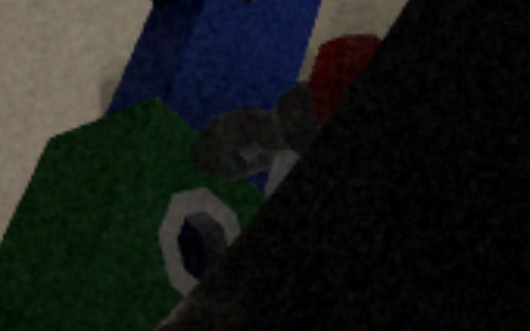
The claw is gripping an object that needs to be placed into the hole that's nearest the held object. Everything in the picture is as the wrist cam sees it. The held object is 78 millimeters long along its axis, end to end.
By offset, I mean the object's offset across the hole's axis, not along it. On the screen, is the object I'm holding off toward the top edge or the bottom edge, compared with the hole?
top
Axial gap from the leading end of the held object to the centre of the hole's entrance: 3 mm
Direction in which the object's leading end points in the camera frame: [-0.72, 0.33, 0.61]
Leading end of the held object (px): [199, 156]
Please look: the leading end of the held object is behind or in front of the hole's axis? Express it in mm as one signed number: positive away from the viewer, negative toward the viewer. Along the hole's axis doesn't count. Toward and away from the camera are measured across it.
0
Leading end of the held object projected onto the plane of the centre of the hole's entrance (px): [177, 164]
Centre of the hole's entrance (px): [203, 248]
